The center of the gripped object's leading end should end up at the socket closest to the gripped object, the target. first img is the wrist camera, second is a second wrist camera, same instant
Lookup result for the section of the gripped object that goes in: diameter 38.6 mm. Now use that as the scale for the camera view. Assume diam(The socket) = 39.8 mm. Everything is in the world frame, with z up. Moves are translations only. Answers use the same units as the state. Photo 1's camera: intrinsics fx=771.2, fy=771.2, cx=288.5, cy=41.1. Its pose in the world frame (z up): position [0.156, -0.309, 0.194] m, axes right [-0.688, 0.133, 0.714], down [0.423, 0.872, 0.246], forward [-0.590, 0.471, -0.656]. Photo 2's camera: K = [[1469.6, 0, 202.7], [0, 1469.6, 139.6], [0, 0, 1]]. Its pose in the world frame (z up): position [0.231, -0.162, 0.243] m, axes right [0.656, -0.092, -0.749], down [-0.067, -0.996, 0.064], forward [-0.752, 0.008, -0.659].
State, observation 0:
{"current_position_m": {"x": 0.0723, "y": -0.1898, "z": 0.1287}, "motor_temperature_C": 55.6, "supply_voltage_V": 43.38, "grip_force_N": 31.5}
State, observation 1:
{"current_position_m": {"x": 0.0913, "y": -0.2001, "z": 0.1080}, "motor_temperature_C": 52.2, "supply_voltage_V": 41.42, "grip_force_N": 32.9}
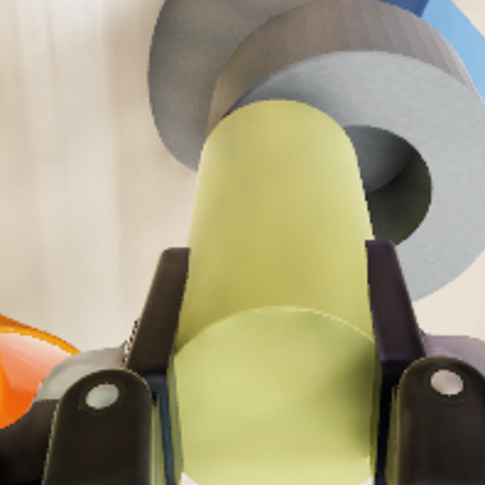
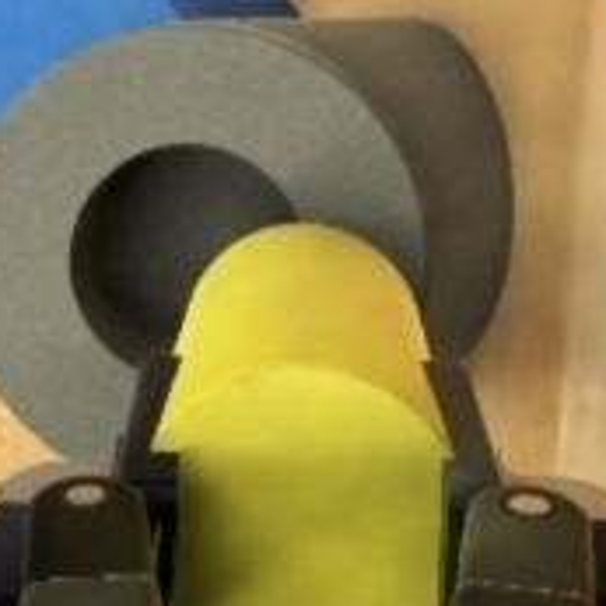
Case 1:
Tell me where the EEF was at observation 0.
{"x": 0.0723, "y": -0.1898, "z": 0.1287}
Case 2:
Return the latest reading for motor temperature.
52.2 C
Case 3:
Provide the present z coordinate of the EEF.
0.1080 m
